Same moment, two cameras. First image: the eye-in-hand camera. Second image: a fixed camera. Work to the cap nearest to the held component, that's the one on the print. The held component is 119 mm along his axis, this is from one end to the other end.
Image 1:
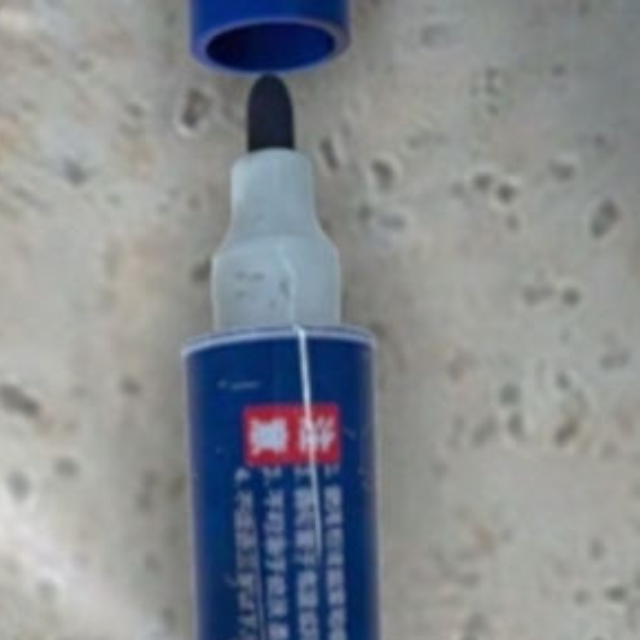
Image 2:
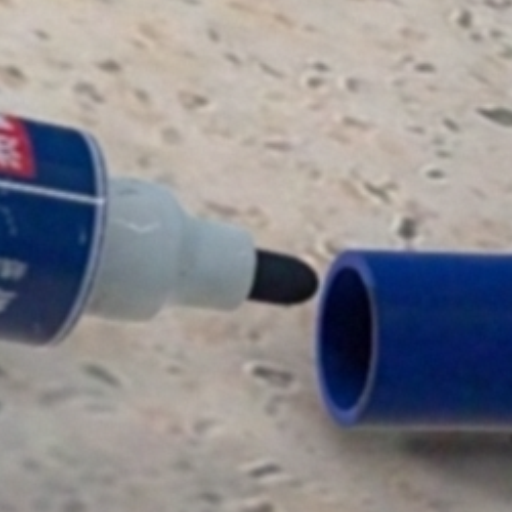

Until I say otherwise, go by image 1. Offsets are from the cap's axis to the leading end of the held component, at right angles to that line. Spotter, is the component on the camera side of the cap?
Yes

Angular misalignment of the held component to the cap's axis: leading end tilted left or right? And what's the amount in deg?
0°

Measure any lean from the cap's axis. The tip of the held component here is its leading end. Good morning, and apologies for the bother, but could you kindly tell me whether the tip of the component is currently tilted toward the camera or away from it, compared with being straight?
Away

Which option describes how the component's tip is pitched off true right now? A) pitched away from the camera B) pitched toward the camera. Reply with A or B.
A
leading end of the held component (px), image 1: (268, 74)
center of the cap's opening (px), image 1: (270, 48)
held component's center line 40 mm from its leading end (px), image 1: (284, 515)
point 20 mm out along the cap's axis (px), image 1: (276, 275)
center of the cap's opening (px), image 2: (345, 338)
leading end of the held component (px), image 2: (318, 286)
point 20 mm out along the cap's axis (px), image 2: (124, 333)
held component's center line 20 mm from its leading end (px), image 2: (104, 247)
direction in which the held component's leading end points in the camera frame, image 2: [0.91, 0.16, 0.39]
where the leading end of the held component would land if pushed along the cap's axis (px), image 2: (357, 287)
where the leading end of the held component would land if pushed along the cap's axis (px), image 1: (266, 28)
